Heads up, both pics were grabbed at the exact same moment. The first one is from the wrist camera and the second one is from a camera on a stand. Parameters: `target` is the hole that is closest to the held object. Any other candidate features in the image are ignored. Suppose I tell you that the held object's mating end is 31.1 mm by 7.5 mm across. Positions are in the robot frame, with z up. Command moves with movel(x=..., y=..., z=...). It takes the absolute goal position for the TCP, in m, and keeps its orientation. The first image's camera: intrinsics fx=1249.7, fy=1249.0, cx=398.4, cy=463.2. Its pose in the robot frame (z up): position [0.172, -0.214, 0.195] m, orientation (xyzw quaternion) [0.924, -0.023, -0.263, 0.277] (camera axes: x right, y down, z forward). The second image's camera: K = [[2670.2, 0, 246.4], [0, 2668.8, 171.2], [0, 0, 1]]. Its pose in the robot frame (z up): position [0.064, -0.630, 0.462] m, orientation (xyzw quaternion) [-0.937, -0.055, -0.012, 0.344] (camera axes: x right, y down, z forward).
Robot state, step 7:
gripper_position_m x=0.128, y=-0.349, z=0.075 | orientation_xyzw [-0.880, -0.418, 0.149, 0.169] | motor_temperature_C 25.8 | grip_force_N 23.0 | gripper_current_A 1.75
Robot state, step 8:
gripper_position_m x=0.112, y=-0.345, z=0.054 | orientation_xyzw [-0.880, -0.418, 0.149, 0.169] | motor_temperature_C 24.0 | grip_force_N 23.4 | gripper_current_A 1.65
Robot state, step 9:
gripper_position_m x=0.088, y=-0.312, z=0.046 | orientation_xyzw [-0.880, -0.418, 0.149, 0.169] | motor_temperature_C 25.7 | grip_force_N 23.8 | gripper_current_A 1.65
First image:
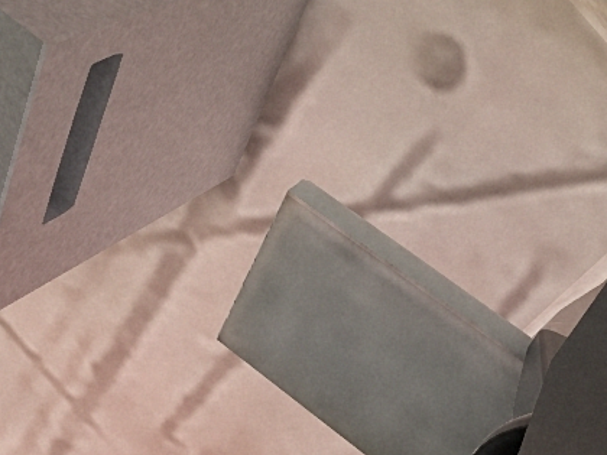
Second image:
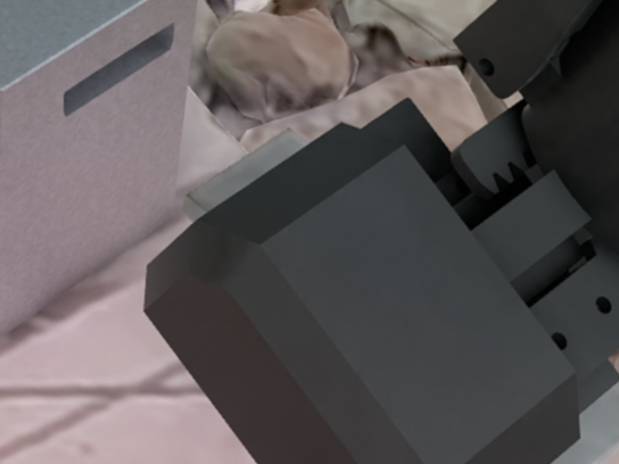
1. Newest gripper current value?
1.65 A
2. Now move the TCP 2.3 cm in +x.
movel(x=0.111, y=-0.312, z=0.046)
